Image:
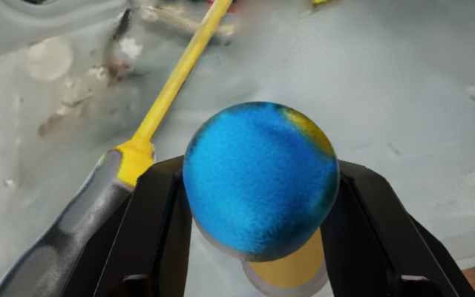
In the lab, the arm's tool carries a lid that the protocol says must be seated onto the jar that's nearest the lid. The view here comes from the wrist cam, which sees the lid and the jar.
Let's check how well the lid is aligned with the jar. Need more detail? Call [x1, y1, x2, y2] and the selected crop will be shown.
[170, 67, 400, 297]
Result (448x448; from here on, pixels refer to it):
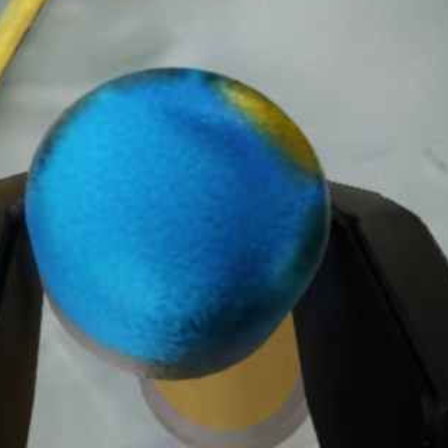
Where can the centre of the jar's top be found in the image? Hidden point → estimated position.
[222, 347]
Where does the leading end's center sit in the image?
[167, 250]
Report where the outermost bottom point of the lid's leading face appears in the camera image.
[171, 382]
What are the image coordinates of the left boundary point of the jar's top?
[132, 349]
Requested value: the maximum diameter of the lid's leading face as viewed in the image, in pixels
259
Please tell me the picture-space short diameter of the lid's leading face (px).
241
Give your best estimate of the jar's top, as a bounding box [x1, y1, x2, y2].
[134, 259, 315, 444]
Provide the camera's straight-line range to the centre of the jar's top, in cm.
11.1 cm
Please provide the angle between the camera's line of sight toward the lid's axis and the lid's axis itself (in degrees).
21.7
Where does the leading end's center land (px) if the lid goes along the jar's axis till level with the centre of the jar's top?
[183, 279]
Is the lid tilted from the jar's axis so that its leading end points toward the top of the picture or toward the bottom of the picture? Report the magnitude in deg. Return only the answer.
8.4° down
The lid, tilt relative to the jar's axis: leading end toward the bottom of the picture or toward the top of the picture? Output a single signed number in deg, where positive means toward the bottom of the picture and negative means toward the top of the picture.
8.4
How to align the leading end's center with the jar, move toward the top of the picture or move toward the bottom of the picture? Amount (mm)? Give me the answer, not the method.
10.5 mm down
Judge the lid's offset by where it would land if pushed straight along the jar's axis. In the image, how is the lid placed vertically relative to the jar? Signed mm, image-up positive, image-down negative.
+10.5 mm
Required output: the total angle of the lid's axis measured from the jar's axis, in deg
13.6
